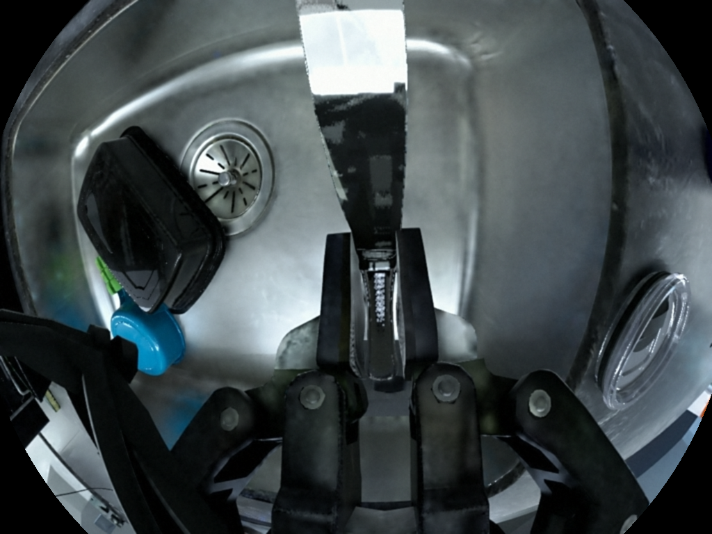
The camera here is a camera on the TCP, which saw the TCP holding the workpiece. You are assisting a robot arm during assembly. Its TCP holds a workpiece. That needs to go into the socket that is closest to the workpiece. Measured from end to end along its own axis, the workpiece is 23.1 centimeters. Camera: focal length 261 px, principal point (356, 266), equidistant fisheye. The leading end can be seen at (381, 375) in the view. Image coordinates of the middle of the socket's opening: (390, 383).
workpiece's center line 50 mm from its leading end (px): (381, 344)
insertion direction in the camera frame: [0.07, 0.70, 0.71]
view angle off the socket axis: 19°
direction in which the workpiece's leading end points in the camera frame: [0.09, 0.67, 0.74]
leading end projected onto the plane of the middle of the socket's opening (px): (381, 379)

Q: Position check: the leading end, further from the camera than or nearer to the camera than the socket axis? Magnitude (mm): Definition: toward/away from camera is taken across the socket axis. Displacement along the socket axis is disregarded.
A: further, 3.1 mm

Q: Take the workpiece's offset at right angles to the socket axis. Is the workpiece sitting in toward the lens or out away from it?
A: out

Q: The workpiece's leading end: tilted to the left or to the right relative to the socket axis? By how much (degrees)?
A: right, 1°

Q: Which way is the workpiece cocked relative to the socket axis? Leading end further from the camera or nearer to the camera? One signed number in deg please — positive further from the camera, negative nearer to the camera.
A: 2

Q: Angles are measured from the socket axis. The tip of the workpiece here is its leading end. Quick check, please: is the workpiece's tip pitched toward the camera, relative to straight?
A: No
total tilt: 3°
